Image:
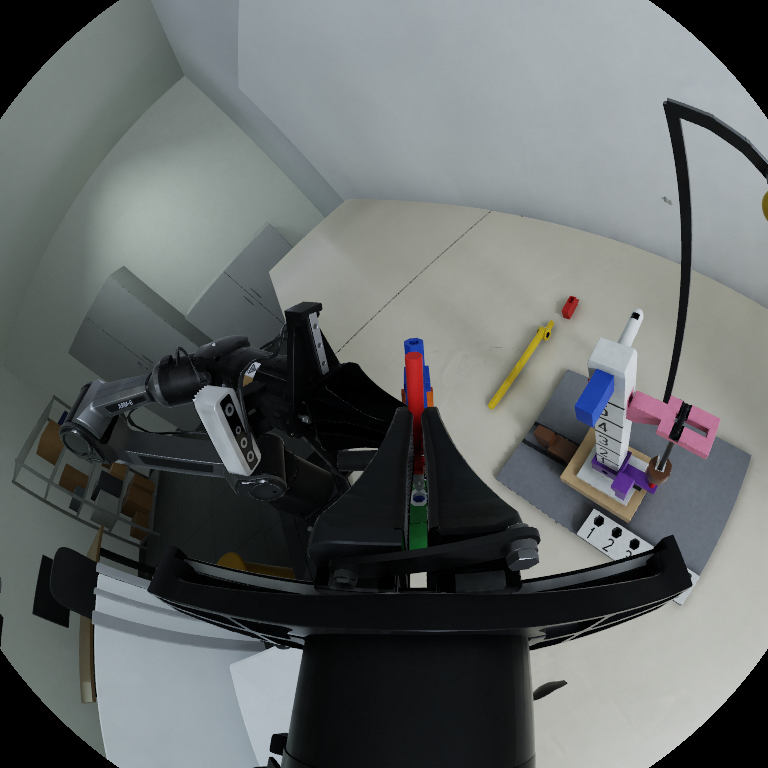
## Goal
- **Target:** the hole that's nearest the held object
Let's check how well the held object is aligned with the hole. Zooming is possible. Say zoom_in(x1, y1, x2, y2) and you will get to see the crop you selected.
zoom_in(380, 430, 480, 530)
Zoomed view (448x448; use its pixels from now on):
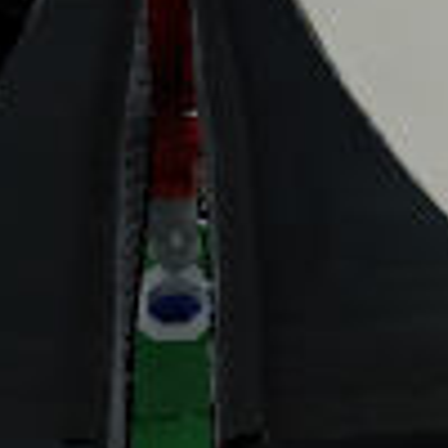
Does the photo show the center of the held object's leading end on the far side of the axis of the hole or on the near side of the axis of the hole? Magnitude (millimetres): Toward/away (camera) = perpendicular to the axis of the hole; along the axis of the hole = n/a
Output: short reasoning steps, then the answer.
Leading end at (174, 265), hole at (174, 302)
Gap along the axis ≈ 5.2 mm
Pushed straight in, it lands at (176, 291)
Its miss has a component of 10.9 px to the far side
Scale that way ≈ 6.85 px/mm
Offset = 10.9 / 6.85 = 1.6 mm
So: 1.6 mm to the far side
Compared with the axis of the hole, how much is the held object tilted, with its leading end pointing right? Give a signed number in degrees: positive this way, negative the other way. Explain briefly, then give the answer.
Leading end at (174, 265)
30 mm back along its center line: (169, 86)
If it were straight, that would be at (164, 88)
The difference has a component of 4.5 px right
At about 9.98 px/mm, that's 4.5 / 9.98 = 0.5 mm
Its tail end leans asin(0.5 / 30) = 1° that way, so its leading end points left
So: -1
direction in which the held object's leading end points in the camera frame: [0.09, 0.82, 0.56]
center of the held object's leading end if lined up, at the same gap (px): (173, 276)
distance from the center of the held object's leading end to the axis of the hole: 1.6 mm
